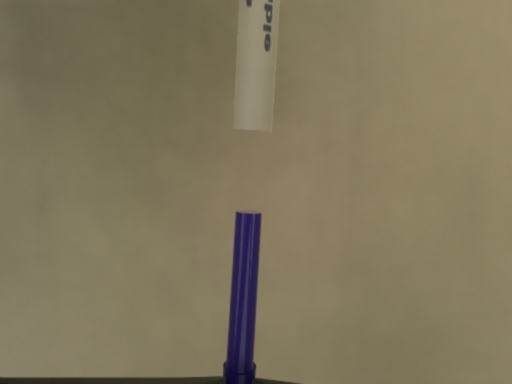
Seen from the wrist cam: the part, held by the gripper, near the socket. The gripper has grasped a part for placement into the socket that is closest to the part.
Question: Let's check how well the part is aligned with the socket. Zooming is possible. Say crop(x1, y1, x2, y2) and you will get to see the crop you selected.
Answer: crop(90, 84, 390, 384)
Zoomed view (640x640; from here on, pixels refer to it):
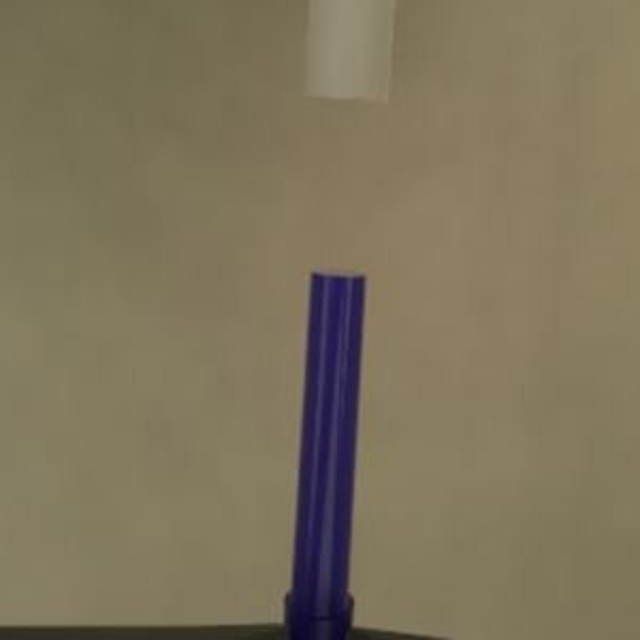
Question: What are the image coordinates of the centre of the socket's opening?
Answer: [346, 98]
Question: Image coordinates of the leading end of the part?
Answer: [338, 272]
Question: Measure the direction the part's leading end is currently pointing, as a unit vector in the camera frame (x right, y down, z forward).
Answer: [0.06, -1.00, -0.06]
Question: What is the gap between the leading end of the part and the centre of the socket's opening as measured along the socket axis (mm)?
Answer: 18.5 mm
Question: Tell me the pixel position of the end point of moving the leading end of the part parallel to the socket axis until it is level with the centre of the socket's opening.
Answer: [347, 98]
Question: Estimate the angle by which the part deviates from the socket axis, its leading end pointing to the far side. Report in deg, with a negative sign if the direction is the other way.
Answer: 5
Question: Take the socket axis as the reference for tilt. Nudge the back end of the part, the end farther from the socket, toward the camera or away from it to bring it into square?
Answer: Away from it
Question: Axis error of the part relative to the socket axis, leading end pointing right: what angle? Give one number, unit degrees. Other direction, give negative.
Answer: 0
